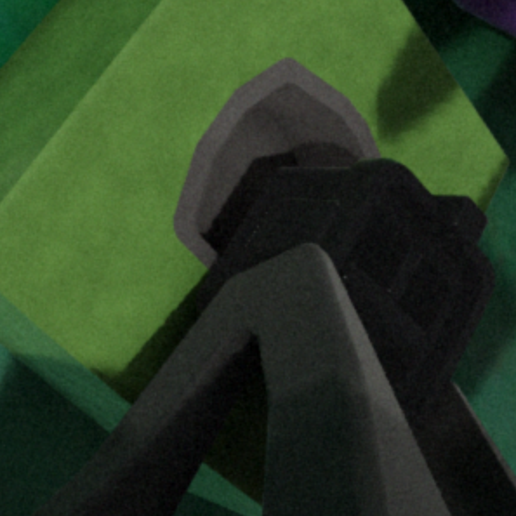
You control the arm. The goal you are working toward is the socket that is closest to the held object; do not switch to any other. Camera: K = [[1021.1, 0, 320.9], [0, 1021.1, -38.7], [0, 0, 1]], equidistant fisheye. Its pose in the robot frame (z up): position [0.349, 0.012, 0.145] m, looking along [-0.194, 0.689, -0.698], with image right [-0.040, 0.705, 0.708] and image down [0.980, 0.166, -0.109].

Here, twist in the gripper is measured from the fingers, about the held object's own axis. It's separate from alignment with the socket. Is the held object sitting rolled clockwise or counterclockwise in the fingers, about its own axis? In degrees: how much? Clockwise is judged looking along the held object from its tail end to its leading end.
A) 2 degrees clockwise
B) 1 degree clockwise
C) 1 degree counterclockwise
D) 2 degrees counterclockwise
D
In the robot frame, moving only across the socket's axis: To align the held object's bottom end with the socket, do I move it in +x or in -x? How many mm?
-x, 11 mm
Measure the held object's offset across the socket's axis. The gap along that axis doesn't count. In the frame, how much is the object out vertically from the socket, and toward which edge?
11 mm, toward the bottom edge
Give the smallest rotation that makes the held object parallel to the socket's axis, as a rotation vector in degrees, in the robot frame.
[-4, 1, 0]
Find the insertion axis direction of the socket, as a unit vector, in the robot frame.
[0.00, 0.00, -1.00]
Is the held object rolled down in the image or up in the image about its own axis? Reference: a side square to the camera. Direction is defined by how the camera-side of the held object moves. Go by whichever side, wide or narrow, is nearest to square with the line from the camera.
Up
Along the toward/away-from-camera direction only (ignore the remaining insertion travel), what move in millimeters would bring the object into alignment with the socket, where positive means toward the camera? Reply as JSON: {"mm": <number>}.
{"mm": -1}
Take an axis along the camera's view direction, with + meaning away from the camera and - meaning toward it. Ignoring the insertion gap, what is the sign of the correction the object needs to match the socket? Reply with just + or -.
+
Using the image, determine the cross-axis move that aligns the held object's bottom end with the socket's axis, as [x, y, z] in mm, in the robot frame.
[-11.0, 2.1, 0.0]
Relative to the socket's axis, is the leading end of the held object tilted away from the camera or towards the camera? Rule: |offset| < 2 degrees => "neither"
Away
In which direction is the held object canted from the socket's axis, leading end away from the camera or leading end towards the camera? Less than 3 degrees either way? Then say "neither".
Away
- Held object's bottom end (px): x=291, y=284
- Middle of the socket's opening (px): x=296, y=209
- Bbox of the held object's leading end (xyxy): [186, 159, 381, 402]
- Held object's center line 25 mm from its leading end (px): x=414, y=300
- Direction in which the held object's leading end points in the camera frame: [-0.66, 0.14, 0.73]
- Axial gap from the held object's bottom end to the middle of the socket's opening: 2 mm
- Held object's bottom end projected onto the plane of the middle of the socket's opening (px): x=283, y=282
